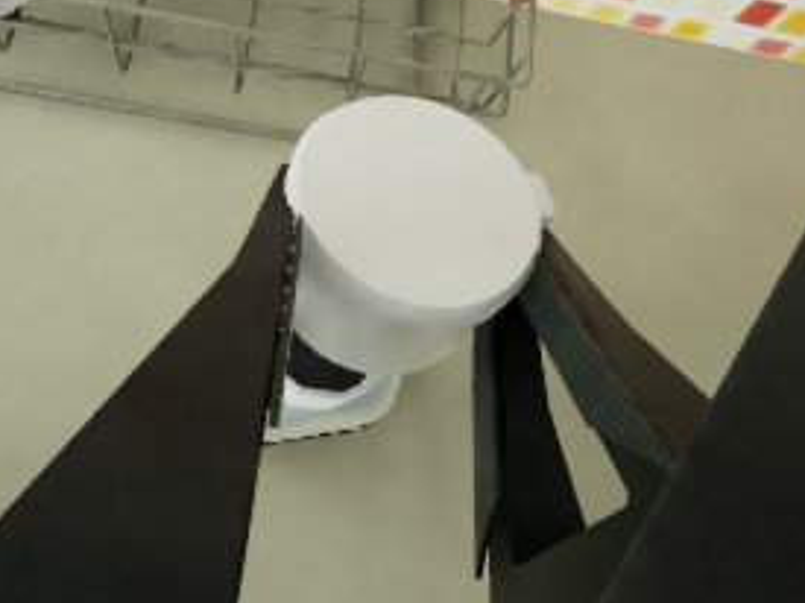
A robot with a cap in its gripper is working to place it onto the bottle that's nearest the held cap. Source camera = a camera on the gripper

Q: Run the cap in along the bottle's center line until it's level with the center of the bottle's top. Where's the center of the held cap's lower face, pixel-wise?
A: (358, 297)
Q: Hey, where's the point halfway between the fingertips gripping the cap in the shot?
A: (398, 211)
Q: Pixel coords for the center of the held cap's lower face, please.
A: (374, 274)
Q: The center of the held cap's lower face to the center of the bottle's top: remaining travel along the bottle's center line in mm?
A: Hard to tell when looking along the axis: about 12 to 28 mm. A side view would settle it.
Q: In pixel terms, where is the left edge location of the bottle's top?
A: (249, 311)
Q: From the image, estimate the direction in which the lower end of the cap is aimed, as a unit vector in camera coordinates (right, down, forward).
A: [-0.25, 0.56, 0.79]
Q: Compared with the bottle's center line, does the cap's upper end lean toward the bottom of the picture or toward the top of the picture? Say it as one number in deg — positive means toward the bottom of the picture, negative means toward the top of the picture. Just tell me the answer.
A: -11.4
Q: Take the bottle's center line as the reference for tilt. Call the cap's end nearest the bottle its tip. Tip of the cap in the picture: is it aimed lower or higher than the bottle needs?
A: lower
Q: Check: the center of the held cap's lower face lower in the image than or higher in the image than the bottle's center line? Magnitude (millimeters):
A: Higher, 4 mm
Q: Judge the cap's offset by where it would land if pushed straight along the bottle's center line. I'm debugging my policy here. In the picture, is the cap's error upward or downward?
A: Upward
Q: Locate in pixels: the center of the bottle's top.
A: (330, 314)
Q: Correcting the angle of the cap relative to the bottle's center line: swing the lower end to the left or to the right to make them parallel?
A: Right
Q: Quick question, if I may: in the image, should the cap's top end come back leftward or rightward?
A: It should come back 4.0° leftward.
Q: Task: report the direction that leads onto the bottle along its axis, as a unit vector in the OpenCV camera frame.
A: [-0.18, 0.39, 0.90]
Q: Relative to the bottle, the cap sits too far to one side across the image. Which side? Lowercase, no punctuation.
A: right
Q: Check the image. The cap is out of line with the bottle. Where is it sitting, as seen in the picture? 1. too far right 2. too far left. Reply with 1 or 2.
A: 1
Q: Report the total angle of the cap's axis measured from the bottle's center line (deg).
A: 12.1°
